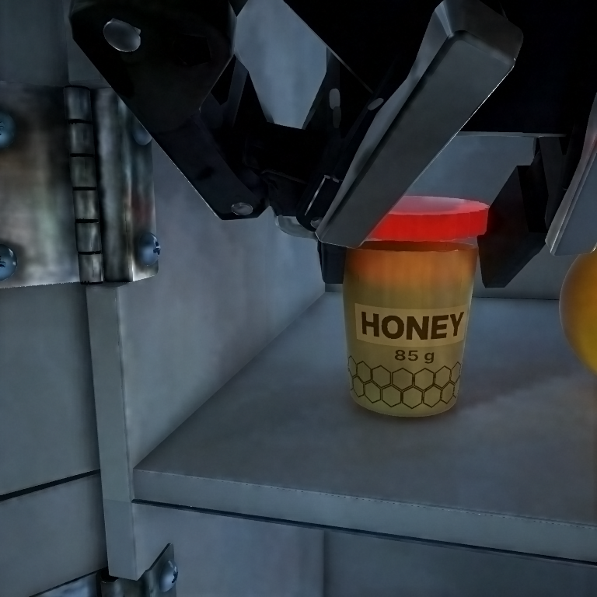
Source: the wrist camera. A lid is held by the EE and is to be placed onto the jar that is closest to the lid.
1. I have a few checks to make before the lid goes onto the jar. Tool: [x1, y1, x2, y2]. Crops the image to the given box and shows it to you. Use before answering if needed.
[300, 110, 530, 340]
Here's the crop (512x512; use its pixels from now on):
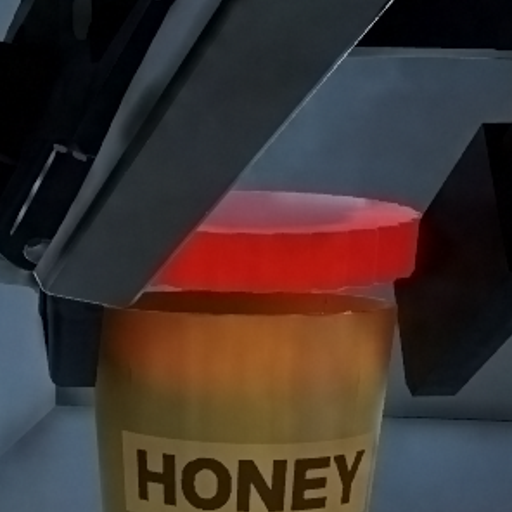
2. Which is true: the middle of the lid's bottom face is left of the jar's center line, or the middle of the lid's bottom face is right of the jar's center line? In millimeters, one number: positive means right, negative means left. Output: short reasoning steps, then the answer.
Leading end at (241, 261), jar at (238, 300)
Gap along the axis ≈ 5.7 mm
Pushed straight on, it lands at (240, 299)
Its miss has a component of 2.0 px right
Scale that way ≈ 6.8 px/mm
Offset = 2.0 / 6.8 = 0.3 mm
Answer: 0.3
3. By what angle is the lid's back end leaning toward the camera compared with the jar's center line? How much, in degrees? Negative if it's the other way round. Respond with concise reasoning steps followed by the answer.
If it were straight, the lid would be seen about 87° from end-on
It's seen about 80° from end-on
Its back end leans 87 - 80 = 7° toward the camera, so its leading end points away from the camera
Answer: 7
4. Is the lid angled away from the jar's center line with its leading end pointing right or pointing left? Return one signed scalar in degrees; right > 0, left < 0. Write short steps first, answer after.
Leading end at (241, 261)
10 mm back along its center line: (245, 193)
If it were straight, that would be at (244, 193)
The difference has a component of 1.3 px right
At about 6.89 px/mm, that's 1.3 / 6.89 = 0.2 mm
Its back end leans asin(0.2 / 10) = 1° that way, so its leading end points left
Answer: -1
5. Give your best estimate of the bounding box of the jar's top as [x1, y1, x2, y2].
[87, 289, 399, 315]
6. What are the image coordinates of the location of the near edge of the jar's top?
(237, 315)
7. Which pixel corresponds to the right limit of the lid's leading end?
(417, 265)
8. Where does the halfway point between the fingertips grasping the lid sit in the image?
(239, 336)
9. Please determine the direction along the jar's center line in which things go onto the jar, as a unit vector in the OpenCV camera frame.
[0.01, 0.98, 0.19]
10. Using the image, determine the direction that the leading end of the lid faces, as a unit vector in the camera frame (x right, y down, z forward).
[0.01, 0.95, 0.30]
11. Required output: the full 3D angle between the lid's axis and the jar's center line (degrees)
7°
